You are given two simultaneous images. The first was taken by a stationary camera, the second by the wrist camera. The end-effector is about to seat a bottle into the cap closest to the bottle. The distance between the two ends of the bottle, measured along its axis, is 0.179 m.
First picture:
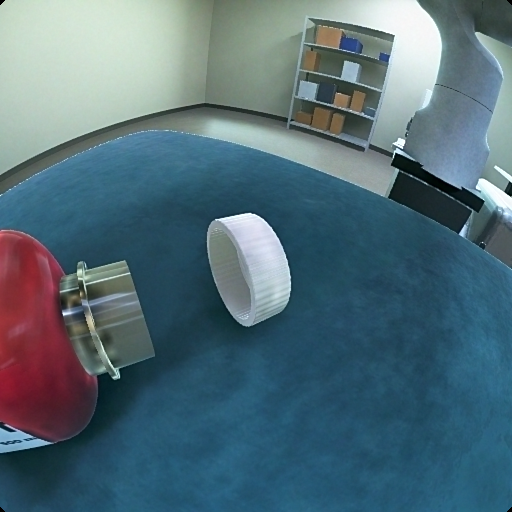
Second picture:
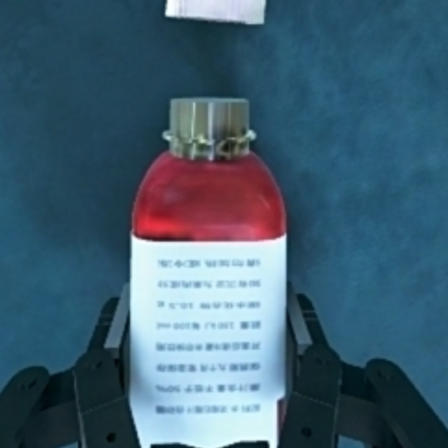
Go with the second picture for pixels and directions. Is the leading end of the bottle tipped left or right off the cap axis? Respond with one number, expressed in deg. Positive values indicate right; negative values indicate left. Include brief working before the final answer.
Leading end at (209, 99)
50 mm back along its center line: (208, 218)
If it were straight, that would be at (200, 213)
The difference has a component of 8.2 px right
At about 2.34 px/mm, that's 8.2 / 2.34 = 3.5 mm
Its tail end leans asin(3.5 / 50) = 4° that way, so its leading end points left
Answer: -4
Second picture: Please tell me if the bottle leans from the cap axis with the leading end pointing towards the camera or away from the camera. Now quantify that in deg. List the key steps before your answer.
If it were straight, the bottle would be seen about 100° from end-on
It's seen about 94° from end-on
Its tail end leans 100 - 94 = 6° towards the camera, so its leading end points away from the camera
Answer: Away, 6°
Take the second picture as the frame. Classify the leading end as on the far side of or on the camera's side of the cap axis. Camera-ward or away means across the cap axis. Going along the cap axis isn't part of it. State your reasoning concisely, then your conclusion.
The second picture: leading end at (209, 99), cap at (214, 20)
The first picture: leading end at (137, 308), cap at (227, 274)
Let g be the gap along the axis, d the offset away from the second picture's camera, and s the offset to the right in the second picture
s ≈ 0.4 mm
In the second picture it looks 33.6 mm out along the axis: 1.0 g + 0.03 d = 33.6
In the first picture it looks 1.6 mm across the axis (down is positive): 0.64 d + 0.76 s = 1.6
Solving: g = 33.5 mm, d = 2.0 mm
Answer: Far side
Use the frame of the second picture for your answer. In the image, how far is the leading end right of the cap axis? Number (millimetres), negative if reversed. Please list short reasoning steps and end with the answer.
Leading end at (209, 99), cap at (214, 20)
Gap along the axis ≈ 33.6 mm
Pushed straight in, it lands at (215, 20)
Its miss has a component of 1.0 px right
Scale that way ≈ 2.43 px/mm
Offset = 1.0 / 2.43 = 0.4 mm
Answer: 0.4
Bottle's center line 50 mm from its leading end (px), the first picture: (7, 345)
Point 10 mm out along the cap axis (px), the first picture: (201, 283)
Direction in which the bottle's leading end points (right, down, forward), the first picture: [0.80, -0.23, 0.55]
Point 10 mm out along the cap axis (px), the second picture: (213, 44)
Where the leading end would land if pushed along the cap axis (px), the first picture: (227, 279)
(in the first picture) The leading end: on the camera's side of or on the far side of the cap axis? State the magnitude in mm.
Far side, 1.3 mm
